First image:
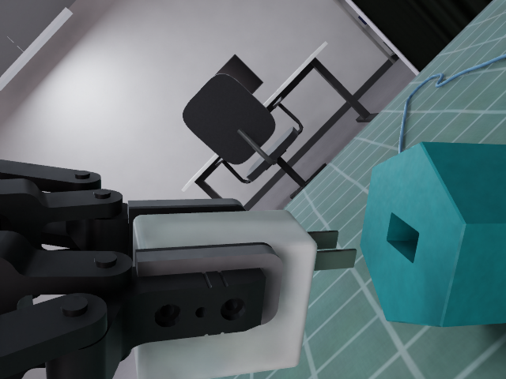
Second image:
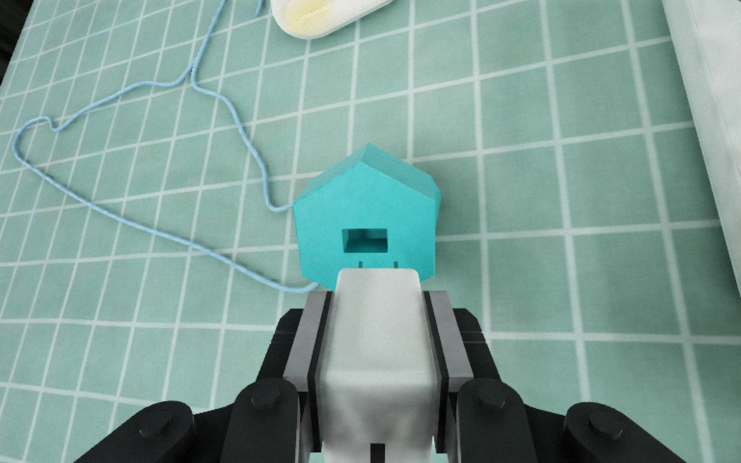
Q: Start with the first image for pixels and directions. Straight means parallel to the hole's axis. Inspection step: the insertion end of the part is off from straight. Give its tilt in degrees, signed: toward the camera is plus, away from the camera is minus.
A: -3°

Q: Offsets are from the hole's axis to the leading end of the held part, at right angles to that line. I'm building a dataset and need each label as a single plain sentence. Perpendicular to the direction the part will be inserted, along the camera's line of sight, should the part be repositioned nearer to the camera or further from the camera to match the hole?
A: It should be repositioned further from the camera.

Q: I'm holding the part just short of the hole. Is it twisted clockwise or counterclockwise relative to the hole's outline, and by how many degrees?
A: Clockwise, 3 degrees.

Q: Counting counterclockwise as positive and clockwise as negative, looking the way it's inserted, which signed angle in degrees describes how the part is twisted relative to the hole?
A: -3°

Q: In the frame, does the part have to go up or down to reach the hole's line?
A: It has to go up in the frame.

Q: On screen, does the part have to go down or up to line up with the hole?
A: Up

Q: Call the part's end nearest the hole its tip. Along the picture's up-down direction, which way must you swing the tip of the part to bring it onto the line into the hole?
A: Downward

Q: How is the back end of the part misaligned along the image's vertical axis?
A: Tilted down

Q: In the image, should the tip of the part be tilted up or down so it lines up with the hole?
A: down
